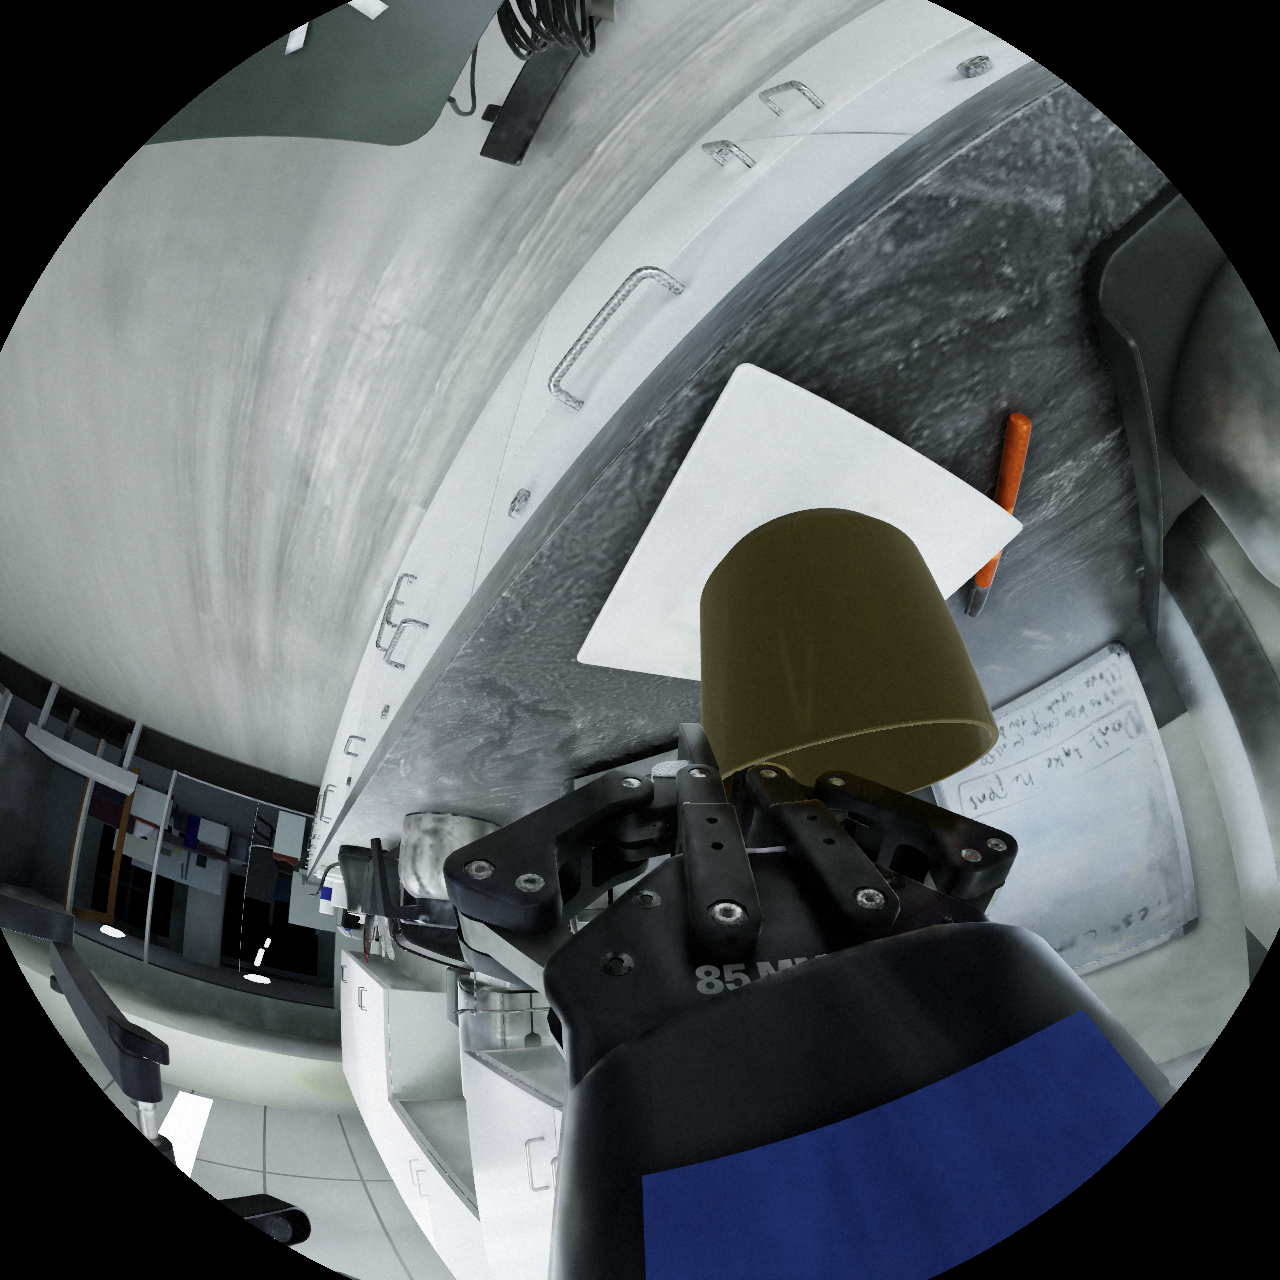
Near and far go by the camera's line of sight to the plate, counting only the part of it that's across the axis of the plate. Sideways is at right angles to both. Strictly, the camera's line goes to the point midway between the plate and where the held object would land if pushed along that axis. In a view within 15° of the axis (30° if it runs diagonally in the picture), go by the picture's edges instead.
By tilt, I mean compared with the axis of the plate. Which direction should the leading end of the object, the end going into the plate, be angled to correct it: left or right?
left

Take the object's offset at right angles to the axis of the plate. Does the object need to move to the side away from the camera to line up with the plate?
Yes
